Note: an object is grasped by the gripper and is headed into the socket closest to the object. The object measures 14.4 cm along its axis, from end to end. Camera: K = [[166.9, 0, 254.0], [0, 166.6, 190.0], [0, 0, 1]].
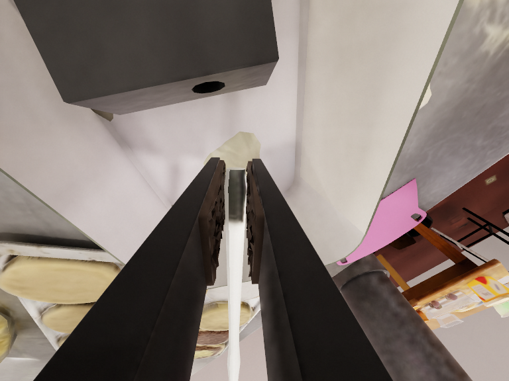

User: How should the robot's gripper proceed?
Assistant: Tilt the object's back end 14.3° right, pivoting on its leading end. Move the object 3 mm left and 2 mm closer to the camera. Then push it straight in.
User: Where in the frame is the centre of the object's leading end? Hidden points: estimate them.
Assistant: (235, 168)
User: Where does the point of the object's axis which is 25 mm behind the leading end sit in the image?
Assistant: (235, 223)
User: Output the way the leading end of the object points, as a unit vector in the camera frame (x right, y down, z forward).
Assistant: [0.04, -0.96, -0.26]
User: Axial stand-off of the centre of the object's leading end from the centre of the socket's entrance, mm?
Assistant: 30 mm
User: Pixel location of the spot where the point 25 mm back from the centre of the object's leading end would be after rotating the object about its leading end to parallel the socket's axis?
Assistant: (248, 221)
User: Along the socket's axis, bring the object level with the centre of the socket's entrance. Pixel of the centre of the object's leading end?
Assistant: (216, 88)
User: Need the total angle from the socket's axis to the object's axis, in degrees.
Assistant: 14.3
